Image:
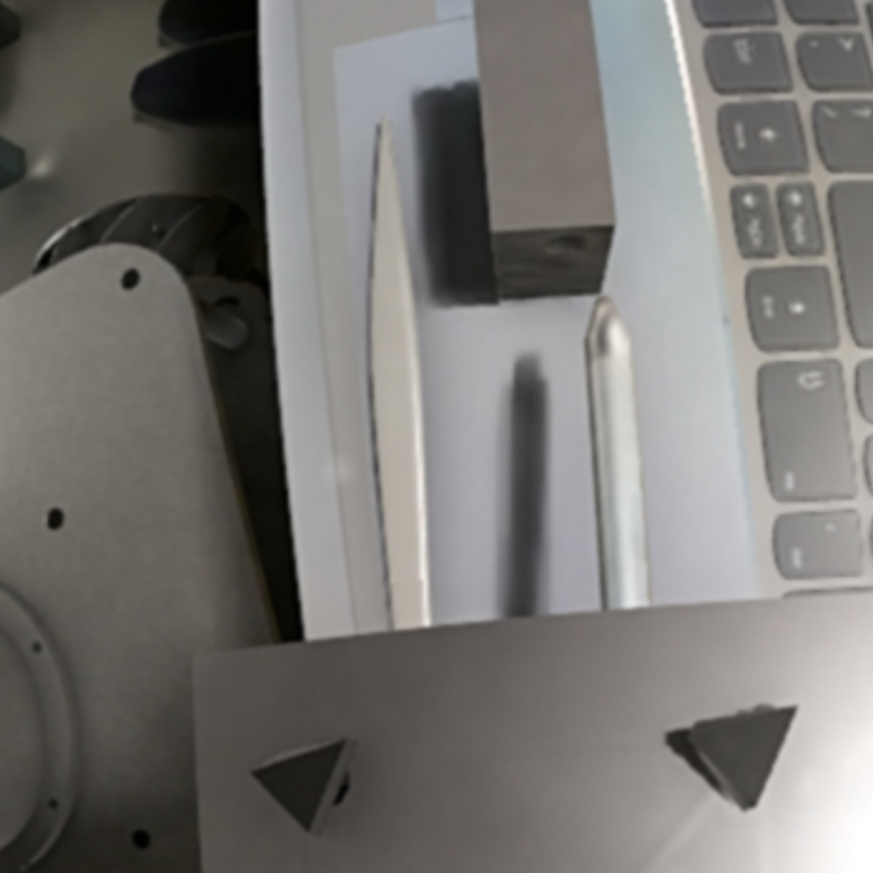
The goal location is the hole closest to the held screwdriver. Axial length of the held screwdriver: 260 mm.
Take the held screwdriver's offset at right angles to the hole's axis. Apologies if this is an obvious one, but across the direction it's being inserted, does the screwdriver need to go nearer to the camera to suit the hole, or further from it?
further
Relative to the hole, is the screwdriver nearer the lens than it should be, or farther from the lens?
Nearer
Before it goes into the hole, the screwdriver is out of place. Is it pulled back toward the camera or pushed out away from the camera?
Pulled back
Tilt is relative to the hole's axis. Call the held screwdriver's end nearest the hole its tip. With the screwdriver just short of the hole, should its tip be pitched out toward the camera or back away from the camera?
Out toward the camera
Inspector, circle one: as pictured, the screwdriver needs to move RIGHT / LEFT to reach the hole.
Left
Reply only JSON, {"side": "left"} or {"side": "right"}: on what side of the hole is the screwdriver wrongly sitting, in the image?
{"side": "right"}
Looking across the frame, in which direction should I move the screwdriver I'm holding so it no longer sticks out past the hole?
To the left.
